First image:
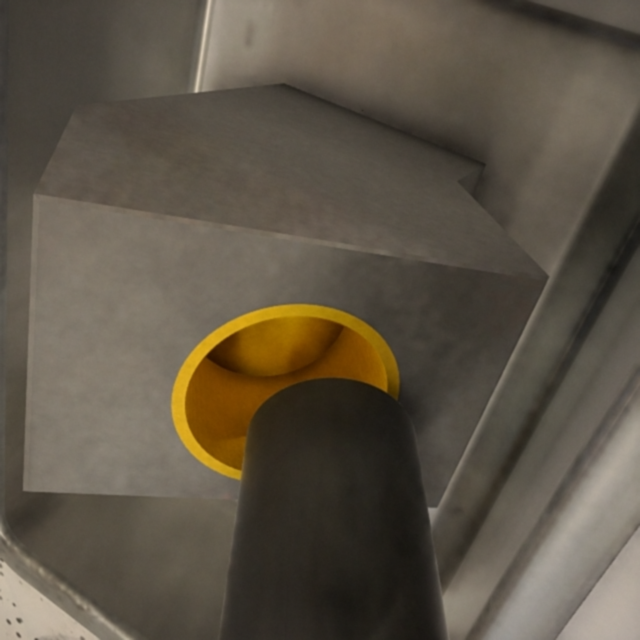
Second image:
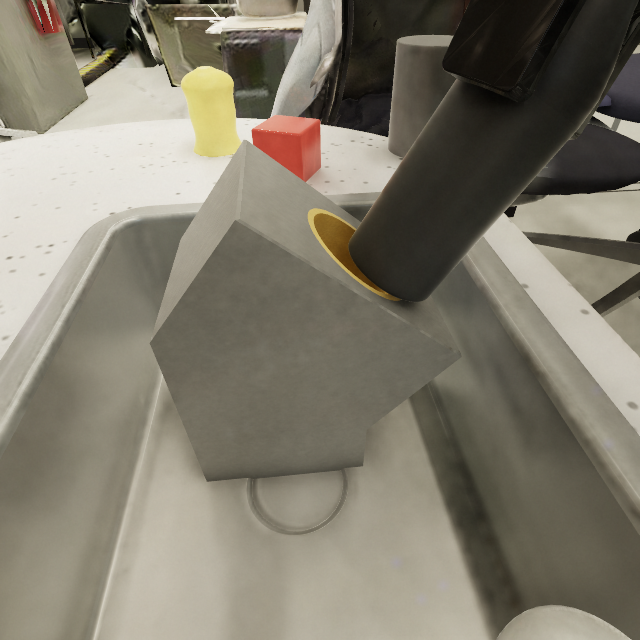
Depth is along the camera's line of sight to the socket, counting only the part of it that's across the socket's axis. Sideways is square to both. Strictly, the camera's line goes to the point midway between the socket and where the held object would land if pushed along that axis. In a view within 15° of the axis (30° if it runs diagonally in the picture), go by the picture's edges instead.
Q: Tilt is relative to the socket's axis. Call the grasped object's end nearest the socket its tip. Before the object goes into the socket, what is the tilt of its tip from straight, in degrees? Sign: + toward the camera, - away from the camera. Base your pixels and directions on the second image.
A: -8°

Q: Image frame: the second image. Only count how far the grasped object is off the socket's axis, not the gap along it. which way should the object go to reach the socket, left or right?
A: left

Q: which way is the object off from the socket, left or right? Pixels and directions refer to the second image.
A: right

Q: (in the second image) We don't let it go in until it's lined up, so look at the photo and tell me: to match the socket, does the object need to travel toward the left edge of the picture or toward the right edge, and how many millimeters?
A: Toward the left edge, 11.0 mm

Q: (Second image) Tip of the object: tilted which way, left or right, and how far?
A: 7° to the right
